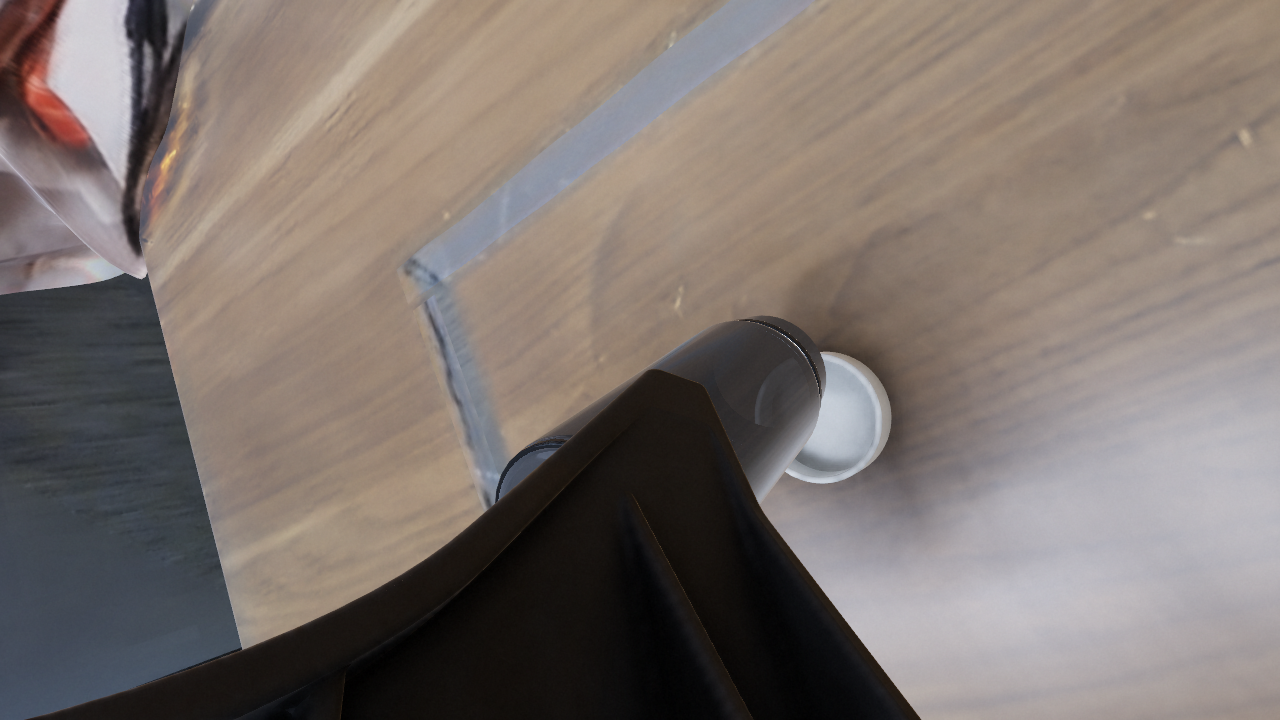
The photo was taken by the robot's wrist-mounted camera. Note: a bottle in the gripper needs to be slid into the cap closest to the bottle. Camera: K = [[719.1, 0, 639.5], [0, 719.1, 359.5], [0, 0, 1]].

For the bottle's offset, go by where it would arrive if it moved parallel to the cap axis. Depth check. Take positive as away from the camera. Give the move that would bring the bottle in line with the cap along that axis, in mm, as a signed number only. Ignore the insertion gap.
-3.0

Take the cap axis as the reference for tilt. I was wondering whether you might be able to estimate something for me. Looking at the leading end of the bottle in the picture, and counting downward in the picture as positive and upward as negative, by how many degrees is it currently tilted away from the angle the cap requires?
-16°

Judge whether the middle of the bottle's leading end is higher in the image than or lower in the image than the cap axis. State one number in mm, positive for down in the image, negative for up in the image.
-14.3

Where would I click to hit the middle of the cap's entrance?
[814, 418]

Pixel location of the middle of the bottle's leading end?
[767, 372]

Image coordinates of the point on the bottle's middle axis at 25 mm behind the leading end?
[729, 408]

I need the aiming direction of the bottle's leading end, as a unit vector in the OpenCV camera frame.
[0.49, -0.31, 0.81]

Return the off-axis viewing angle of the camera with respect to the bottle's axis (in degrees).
28 degrees

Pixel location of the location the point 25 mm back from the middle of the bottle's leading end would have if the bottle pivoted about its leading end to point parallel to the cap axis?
[724, 378]

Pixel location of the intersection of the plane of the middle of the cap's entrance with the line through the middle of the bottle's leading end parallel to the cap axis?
[791, 369]
